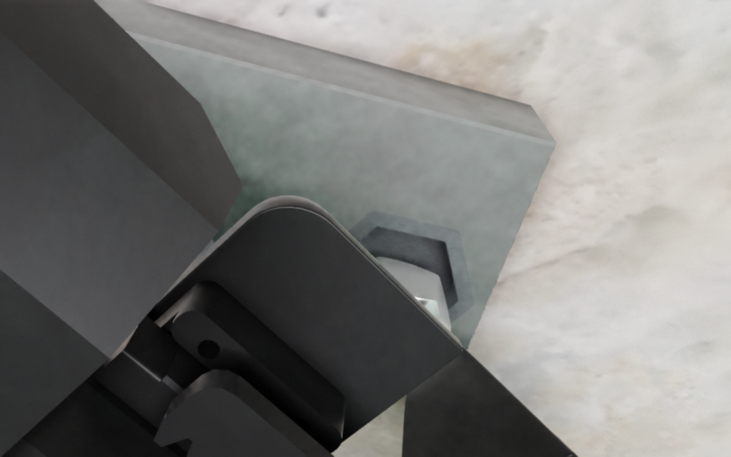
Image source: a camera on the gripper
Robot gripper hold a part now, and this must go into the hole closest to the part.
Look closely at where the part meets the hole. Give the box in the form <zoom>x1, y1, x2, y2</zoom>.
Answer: <zoom>310, 190, 550, 430</zoom>
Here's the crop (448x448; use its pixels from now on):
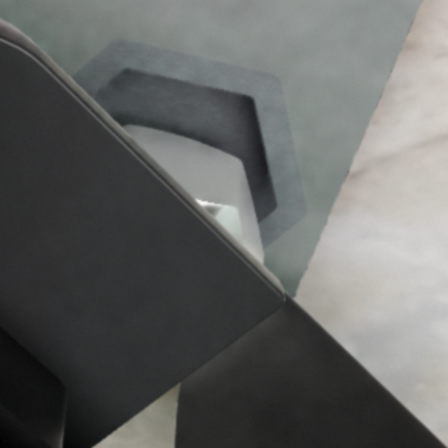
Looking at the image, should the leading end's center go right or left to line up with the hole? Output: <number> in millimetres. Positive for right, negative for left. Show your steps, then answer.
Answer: Leading end at x=155, y=215, hole at x=154, y=180
Gap along the axis ≈ 3.7 mm
Pushed straight in, it lands at x=152, y=197
Its miss has a component of 3.6 px left
Scale that way ≈ 8.32 px/mm
Offset = 3.6 / 8.32 = 0.4 mm
Answer: 0.4
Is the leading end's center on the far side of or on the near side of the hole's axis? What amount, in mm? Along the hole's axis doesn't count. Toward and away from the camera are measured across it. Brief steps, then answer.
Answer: Leading end at x=155, y=215, hole at x=154, y=180
Gap along the axis ≈ 3.7 mm
Pushed straight in, it lands at x=152, y=197
Its miss has a component of 16.7 px to the far side
Scale that way ≈ 6.94 px/mm
Offset = 16.7 / 6.94 = 2.4 mm
Answer: 2.4 mm to the far side
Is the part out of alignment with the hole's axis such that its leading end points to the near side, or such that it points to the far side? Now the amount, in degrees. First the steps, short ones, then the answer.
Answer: Leading end at x=155, y=215
10 mm back along its center line: x=146, y=265
If it were straight, that would be at x=162, y=265
The difference has a component of 1.9 px to the near side
At about 7.19 px/mm, that's 1.9 / 7.19 = 0.3 mm
Its back end leans asin(0.3 / 10) = 2° that way, so its leading end points to the far side
Answer: 2° to the far side
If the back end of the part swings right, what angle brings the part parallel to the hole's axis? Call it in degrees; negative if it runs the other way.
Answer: 10
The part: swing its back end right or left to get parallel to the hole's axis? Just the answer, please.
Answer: right
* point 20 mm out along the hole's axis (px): x=168, y=282
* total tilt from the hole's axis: 10°
